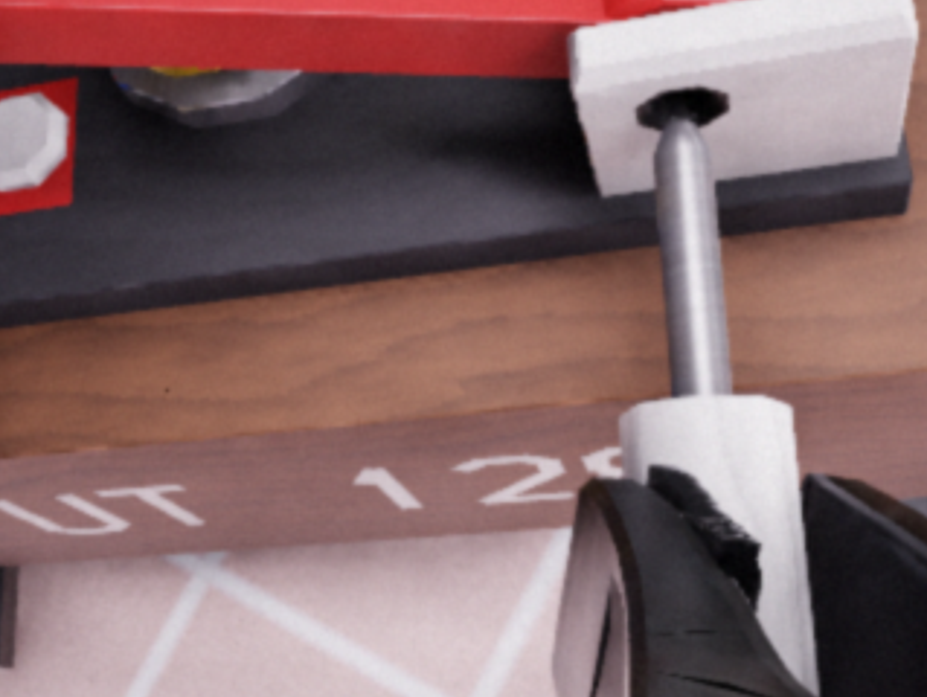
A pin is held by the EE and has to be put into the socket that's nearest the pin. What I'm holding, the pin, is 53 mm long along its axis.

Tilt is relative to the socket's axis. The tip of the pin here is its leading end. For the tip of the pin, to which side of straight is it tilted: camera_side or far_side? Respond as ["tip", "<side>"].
["tip", "camera_side"]
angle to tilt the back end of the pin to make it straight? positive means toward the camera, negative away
+6°
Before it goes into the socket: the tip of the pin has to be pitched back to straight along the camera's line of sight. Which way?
Away from the lens
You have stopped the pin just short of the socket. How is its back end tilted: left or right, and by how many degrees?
Left, 2°
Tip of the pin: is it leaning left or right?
Right.
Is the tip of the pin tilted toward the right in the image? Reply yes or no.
yes
